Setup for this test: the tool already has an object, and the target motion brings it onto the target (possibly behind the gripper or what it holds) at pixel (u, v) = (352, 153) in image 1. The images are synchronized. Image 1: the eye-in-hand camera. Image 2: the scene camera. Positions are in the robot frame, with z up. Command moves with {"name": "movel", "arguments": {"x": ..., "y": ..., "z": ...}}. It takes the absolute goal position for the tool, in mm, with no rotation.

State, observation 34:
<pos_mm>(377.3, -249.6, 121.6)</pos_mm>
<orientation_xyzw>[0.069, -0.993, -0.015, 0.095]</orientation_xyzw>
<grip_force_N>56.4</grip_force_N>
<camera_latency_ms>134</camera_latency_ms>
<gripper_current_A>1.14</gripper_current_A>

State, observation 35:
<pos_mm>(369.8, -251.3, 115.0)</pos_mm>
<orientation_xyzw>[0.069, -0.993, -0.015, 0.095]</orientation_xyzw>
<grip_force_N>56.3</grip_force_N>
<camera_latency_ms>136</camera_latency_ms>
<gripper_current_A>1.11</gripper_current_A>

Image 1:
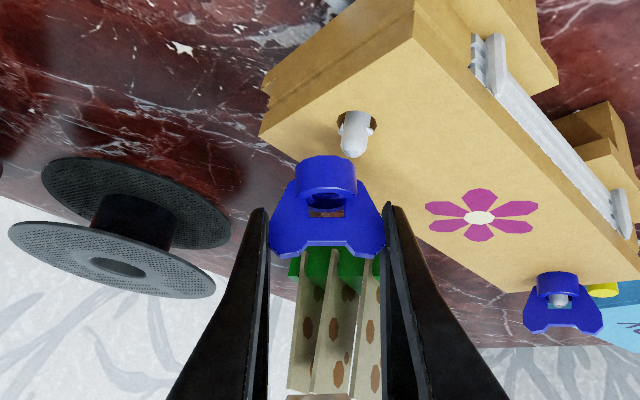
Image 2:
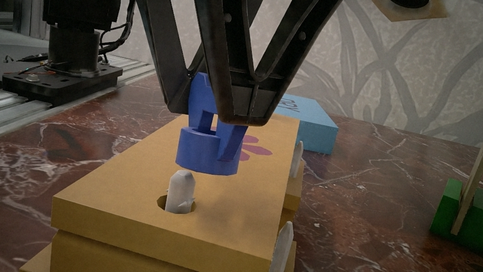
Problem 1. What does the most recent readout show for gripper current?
1.11 A

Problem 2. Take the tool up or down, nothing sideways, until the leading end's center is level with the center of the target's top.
{"name": "movel", "arguments": {"x": 369.8, "y": -251.3, "z": 109.4}}

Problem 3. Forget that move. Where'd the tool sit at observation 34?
(377.3, -249.6, 121.6)
